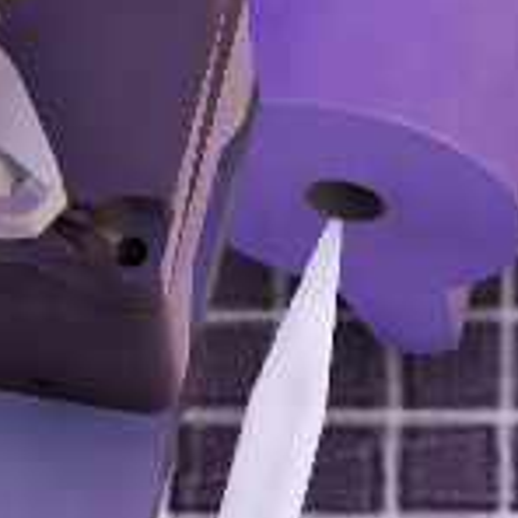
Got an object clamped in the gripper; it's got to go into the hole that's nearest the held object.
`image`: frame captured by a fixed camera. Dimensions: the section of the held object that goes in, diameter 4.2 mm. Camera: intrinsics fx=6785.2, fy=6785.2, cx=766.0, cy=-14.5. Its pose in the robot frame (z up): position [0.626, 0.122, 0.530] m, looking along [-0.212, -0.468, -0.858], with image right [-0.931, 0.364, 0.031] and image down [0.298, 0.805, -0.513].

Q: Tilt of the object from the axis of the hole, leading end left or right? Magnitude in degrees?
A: 1 degree right

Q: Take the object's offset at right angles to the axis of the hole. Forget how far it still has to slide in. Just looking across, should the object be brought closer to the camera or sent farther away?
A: farther away

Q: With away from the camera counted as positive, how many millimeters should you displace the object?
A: 1.5 mm

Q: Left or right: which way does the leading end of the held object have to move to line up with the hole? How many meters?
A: 0.0004 m right

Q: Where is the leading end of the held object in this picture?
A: (335, 222)

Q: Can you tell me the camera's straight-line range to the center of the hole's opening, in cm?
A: 57.8 cm

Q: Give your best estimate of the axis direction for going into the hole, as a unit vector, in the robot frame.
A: [-0.52, -0.86, 0.00]

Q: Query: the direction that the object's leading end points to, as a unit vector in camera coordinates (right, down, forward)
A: [0.17, -0.78, 0.60]

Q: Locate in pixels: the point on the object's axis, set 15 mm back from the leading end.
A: (298, 366)

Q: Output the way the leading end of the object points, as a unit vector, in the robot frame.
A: [-0.52, -0.85, -0.11]

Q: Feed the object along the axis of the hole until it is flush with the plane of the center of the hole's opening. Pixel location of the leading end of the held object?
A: (342, 191)

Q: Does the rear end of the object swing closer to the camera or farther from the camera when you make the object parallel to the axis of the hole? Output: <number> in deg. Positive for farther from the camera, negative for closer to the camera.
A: +6

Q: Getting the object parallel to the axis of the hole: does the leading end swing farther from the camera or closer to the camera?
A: Closer

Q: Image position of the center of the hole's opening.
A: (345, 201)

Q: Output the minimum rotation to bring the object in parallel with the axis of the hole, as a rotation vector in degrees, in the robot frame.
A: [-6, 3, 0]
